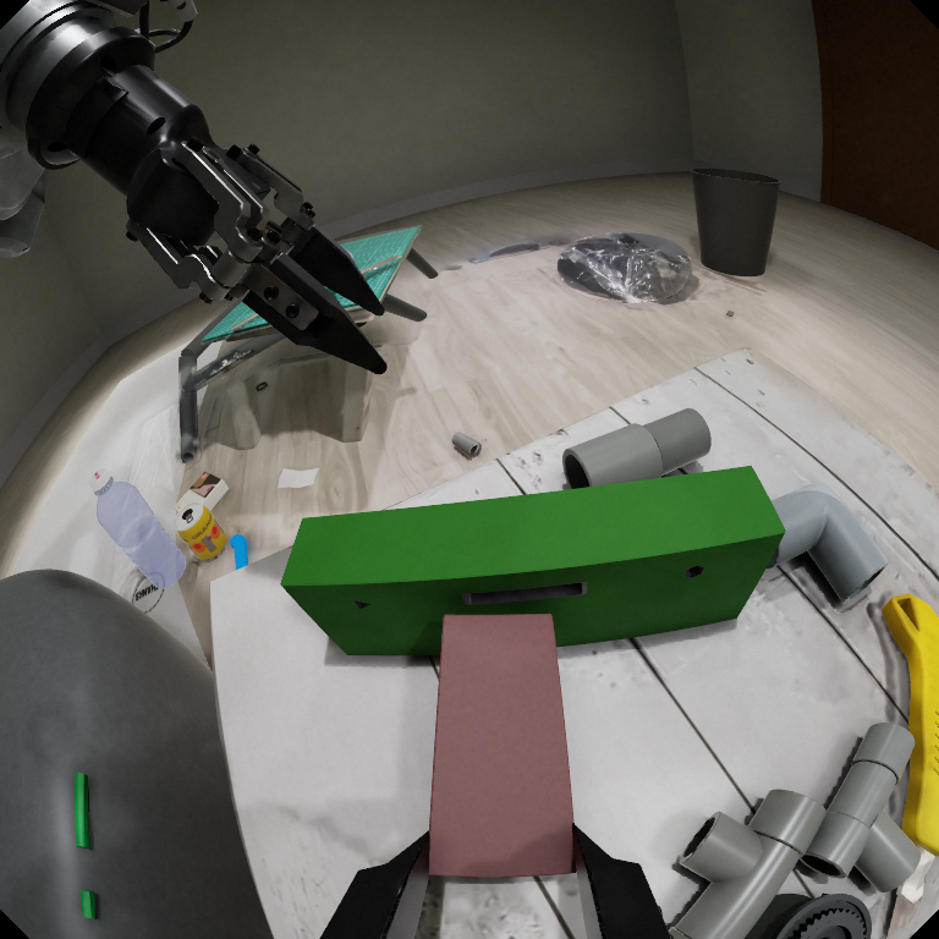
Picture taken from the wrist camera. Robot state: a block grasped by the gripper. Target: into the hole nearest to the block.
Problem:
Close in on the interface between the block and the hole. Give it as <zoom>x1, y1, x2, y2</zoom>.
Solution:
<zoom>270, 470, 720, 920</zoom>
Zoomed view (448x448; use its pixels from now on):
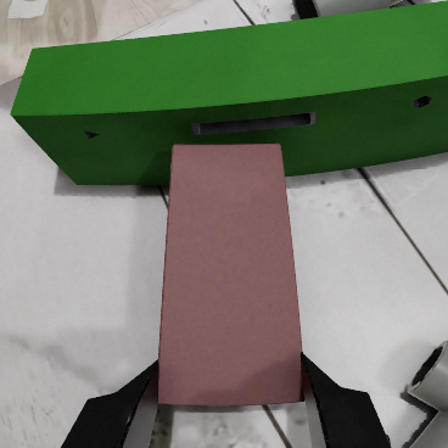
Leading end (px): (226, 147)
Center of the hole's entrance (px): (253, 124)
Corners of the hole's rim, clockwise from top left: (195, 123), (310, 112), (310, 124), (199, 134)
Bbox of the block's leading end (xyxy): [172, 142, 281, 150]
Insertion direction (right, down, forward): [0.03, -0.69, 0.73]
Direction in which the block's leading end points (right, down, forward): [0.01, -0.74, 0.68]
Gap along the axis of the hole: 6 mm
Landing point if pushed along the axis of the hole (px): (226, 132)
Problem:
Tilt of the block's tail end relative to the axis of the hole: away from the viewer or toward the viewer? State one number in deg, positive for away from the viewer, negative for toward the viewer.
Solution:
+4
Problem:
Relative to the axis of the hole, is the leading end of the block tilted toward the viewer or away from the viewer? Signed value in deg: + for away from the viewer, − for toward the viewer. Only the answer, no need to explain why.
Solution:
-4
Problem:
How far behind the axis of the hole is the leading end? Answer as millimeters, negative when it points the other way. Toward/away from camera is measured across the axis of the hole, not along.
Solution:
+5
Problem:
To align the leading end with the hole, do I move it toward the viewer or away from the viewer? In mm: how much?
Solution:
5 mm toward
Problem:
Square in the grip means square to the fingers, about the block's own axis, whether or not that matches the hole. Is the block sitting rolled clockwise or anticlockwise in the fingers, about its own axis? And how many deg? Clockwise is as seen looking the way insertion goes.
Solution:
7° clockwise
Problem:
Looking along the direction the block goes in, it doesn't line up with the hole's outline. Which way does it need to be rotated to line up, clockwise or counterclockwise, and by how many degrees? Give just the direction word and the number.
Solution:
counterclockwise 12
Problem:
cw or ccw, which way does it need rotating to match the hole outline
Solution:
ccw
